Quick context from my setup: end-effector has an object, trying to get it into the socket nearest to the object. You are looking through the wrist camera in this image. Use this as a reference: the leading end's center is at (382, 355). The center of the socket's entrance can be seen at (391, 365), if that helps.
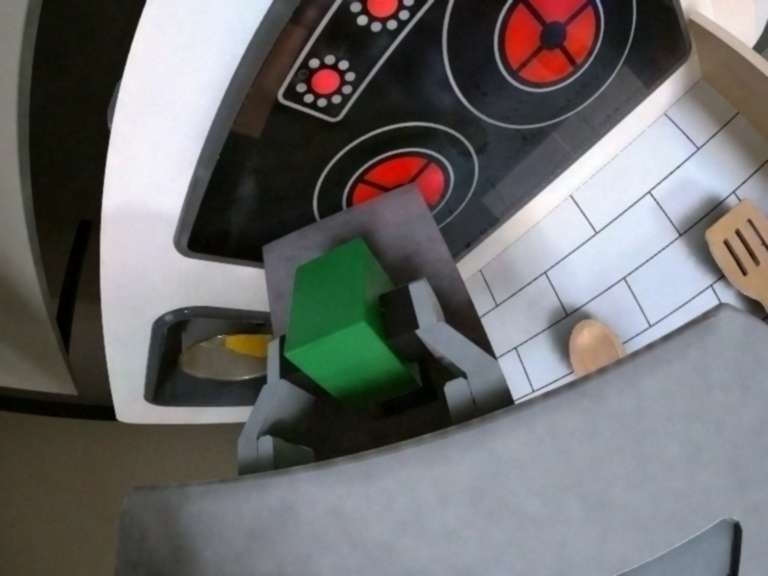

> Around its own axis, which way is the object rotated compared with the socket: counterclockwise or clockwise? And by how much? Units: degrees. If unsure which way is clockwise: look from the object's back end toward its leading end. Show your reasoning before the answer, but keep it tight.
Across its leading end, its midline runs from (350, 367) to (415, 342)
Matched to the socket, that would run from (351, 368) to (414, 340)
So it's rolled about 4° clockwise
Answer: 4° clockwise

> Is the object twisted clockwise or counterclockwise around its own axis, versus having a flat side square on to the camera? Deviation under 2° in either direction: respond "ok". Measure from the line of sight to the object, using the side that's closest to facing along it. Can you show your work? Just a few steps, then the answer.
Across its leading end, its midline runs from (350, 367) to (415, 342)
Square to the camera, that would run from (355, 379) to (408, 331)
So it's rolled about 28° clockwise
Answer: clockwise

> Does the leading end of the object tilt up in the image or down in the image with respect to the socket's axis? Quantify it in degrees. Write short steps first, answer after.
Leading end at (382, 355)
30 mm back along its center line: (336, 304)
If it were straight, that would be at (354, 329)
The difference has a component of 29.6 px up in the image
At about 3.2 px/mm, that's 29.6 / 3.2 = 9.2 mm
Its back end leans asin(9.2 / 30) = 18° that way, so its leading end points down in the image
Answer: 18° down

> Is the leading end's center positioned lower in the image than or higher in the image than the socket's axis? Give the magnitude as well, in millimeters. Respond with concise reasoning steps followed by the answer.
Leading end at (382, 355), socket at (391, 365)
Gap along the axis ≈ 17.3 mm
Pushed straight in, it lands at (393, 365)
Its miss has a component of 0.3 px down in the image
Scale that way ≈ 2.41 px/mm
Offset = 0.3 / 2.41 = 0.1 mm
Answer: 0.1 mm lower

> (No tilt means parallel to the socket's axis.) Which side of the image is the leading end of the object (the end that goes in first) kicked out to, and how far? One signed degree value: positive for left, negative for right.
-13°

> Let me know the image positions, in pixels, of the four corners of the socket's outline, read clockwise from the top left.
(349, 334), (408, 312), (438, 399), (373, 421)

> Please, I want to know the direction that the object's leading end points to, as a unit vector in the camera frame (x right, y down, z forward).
[0.46, 0.64, 0.62]

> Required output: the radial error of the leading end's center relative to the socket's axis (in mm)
0.7
